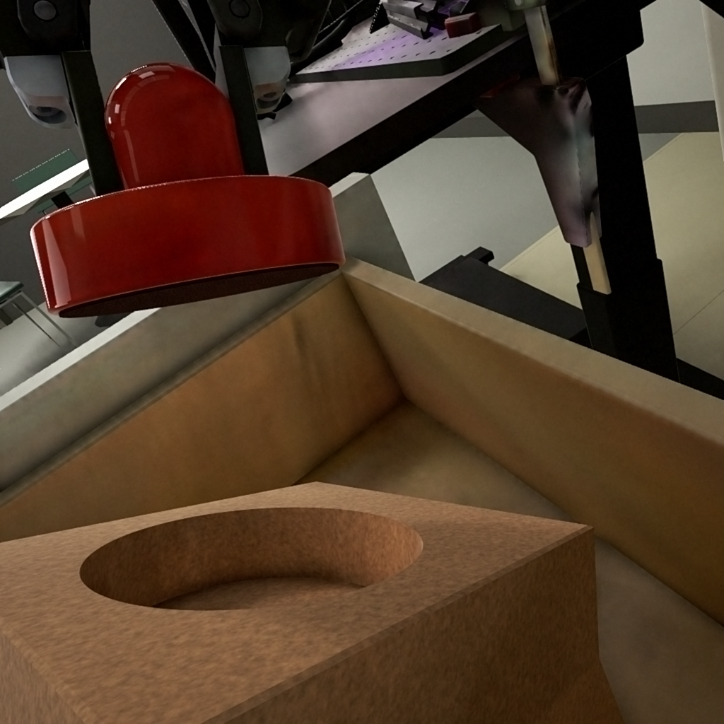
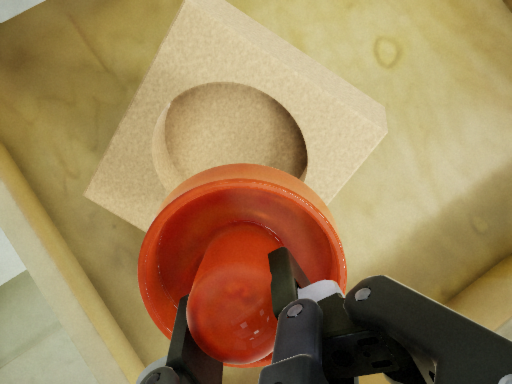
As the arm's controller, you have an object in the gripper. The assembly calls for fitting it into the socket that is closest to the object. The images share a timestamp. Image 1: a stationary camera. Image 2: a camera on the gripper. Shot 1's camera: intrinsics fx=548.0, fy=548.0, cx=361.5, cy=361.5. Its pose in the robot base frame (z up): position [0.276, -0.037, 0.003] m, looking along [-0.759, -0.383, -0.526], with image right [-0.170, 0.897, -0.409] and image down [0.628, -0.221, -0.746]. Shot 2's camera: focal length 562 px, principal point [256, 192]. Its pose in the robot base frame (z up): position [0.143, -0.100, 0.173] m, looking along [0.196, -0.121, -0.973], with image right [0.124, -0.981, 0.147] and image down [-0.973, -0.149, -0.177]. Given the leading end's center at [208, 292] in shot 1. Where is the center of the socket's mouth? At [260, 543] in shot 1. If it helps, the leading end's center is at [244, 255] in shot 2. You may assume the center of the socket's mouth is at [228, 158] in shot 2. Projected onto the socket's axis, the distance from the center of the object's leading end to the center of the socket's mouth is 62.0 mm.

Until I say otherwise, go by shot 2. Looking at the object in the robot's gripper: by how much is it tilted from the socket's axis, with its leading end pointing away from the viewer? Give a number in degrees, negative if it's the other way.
12
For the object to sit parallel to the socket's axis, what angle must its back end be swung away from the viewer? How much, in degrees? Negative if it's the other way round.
12
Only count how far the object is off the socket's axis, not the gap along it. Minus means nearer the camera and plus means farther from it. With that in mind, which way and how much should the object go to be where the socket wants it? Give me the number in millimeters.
-4 mm
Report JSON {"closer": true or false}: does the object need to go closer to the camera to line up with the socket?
{"closer": true}
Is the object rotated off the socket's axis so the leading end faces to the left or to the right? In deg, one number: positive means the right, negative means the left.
-4
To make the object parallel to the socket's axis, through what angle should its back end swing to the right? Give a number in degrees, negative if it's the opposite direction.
-4
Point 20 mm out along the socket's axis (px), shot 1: [259, 458]
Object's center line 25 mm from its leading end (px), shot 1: [187, 197]
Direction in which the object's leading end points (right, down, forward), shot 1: [0.19, 0.98, 0.11]
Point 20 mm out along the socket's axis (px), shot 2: [219, 177]
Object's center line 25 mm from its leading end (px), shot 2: [240, 286]
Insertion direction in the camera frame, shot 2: [0.15, -0.48, 0.86]
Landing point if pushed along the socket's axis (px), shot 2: [266, 181]
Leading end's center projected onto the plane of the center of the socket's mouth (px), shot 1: [211, 529]
